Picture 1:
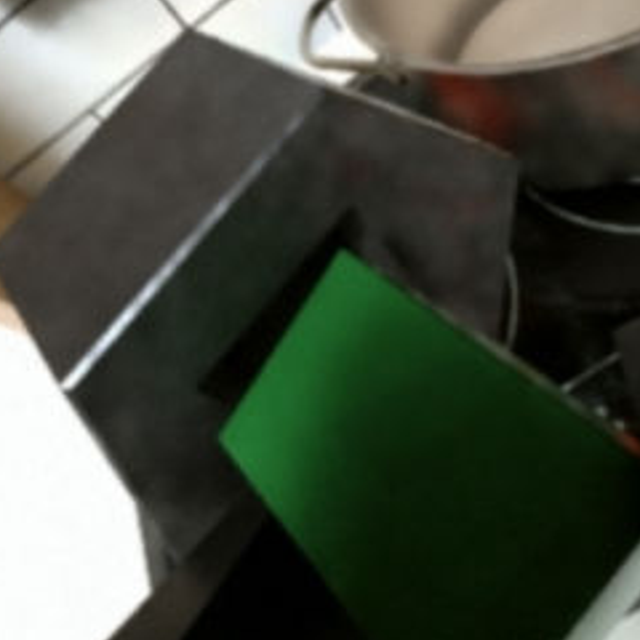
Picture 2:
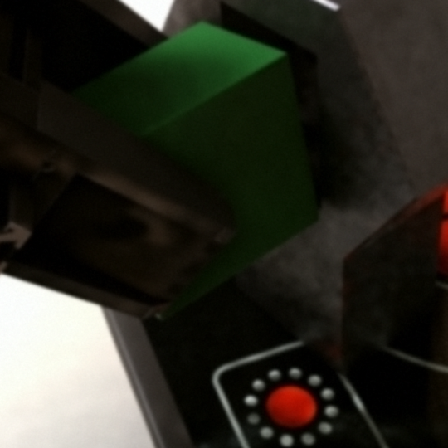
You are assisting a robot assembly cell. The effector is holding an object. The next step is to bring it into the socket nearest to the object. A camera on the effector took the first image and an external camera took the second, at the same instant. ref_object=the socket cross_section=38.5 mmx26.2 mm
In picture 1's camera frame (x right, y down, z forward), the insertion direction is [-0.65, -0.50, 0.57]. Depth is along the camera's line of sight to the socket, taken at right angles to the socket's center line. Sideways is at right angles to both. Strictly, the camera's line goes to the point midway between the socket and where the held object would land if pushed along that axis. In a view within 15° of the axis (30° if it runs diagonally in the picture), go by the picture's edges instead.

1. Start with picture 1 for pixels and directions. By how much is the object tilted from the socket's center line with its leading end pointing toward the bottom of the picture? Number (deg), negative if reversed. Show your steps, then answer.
Leading end at (372, 376)
30 mm back along its center line: (550, 533)
If it were straight, that would be at (552, 531)
The difference has a component of 3.1 px toward the bottom of the picture
At about 9.54 px/mm, that's 3.1 / 9.54 = 0.3 mm
Its tail end leans asin(0.3 / 30) = 1° that way, so its leading end points toward the top of the picture
So: -1
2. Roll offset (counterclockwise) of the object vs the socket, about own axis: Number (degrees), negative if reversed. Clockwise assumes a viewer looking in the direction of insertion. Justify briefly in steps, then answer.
Across its leading end, its midline runs from (321, 451) to (425, 297)
Matched to the socket, that would run from (311, 448) to (433, 304)
So it's rolled about 11° counterclockwise
So: 11
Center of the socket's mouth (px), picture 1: (355, 360)
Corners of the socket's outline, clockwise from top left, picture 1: (351, 204), (460, 340), (358, 464), (193, 390)
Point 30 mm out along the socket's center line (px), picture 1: (530, 511)
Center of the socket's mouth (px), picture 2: (271, 106)
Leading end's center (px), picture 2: (261, 119)
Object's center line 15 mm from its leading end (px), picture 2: (200, 155)
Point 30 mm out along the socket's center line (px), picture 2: (149, 180)
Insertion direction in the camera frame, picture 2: [0.83, -0.47, 0.29]
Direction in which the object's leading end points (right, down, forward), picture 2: [0.84, -0.46, 0.29]
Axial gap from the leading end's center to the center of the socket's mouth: 2.5 mm
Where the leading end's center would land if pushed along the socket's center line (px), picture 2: (271, 113)
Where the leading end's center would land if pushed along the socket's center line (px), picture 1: (361, 366)
